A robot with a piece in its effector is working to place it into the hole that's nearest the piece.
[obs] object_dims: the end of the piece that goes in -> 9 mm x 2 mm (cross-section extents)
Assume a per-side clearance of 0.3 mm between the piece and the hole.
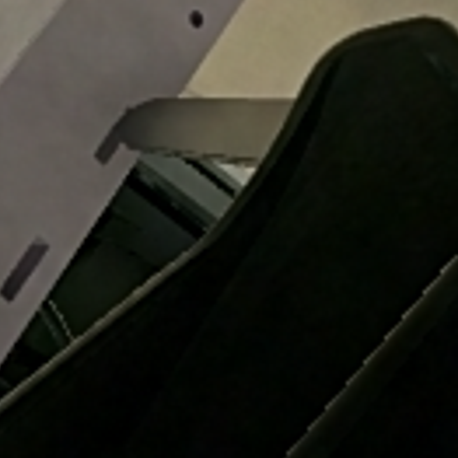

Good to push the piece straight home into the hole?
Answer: No. Tilt the piece's tail end 5° up in the image, pivoting on its leading end. Move the piece 1.8 mm down in the image and 2.8 mm away from the camera. Then guide it straight in.
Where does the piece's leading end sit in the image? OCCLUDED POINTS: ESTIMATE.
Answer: [124, 122]
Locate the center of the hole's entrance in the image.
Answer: [116, 135]
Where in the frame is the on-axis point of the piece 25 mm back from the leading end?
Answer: [250, 132]
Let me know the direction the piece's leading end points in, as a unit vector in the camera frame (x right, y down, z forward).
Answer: [-0.60, -0.10, 0.79]
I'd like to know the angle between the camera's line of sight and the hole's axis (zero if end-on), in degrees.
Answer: 37°
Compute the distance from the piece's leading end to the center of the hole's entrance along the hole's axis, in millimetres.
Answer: 5.7 mm
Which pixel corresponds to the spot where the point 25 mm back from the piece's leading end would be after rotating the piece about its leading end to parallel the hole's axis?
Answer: [254, 112]
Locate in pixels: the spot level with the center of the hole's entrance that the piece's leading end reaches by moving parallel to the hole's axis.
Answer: [99, 124]
